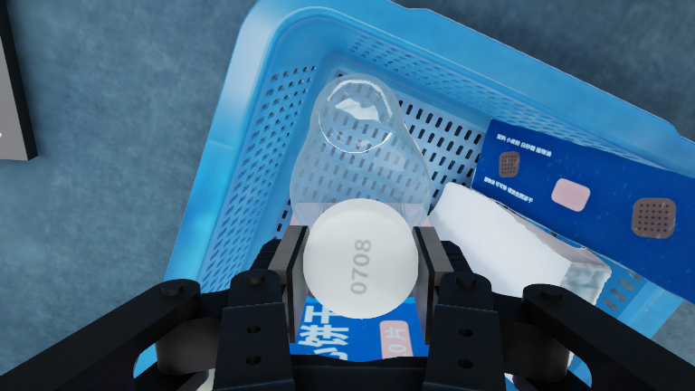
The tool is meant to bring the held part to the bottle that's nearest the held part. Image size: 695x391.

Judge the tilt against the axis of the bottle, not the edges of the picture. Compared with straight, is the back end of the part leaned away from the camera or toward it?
Toward the camera
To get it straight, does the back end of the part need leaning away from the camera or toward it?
Away from the camera
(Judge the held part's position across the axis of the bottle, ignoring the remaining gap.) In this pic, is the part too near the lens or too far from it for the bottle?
Too far
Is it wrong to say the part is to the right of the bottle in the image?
Yes
